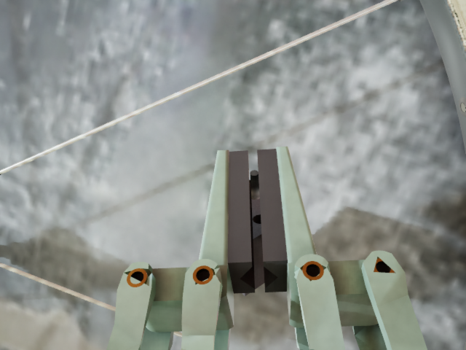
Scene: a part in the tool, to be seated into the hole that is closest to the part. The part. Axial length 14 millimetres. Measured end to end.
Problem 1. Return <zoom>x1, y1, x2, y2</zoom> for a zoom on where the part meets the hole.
<zoom>200, 130, 300, 230</zoom>
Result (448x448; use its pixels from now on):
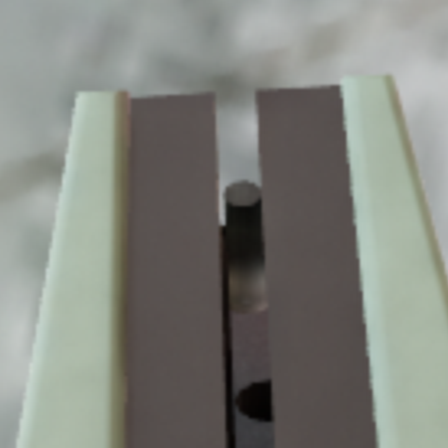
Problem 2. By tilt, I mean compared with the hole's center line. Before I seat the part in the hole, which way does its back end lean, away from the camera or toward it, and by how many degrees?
Toward the camera, by 13 degrees.
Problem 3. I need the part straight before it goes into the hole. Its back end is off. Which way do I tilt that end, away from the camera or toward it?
Away from the camera.
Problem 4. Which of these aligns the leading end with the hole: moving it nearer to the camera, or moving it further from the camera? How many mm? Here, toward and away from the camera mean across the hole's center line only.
Nearer, 2.3 mm
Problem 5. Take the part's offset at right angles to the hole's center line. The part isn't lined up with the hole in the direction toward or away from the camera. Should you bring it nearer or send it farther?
Nearer
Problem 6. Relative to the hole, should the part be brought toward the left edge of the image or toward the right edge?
It should be brought toward the right edge.
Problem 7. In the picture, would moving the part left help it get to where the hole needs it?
No
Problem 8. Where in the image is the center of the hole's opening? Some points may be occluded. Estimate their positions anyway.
[270, 400]
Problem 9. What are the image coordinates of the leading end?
[248, 297]
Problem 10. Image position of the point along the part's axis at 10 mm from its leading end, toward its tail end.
[243, 221]
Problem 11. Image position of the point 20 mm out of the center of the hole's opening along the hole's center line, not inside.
[263, 226]
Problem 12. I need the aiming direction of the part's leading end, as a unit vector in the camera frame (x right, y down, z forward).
[0.08, 0.74, 0.67]
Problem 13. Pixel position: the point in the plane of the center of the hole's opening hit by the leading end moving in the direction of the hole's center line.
[252, 387]
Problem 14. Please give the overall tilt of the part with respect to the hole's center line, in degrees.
13 deg
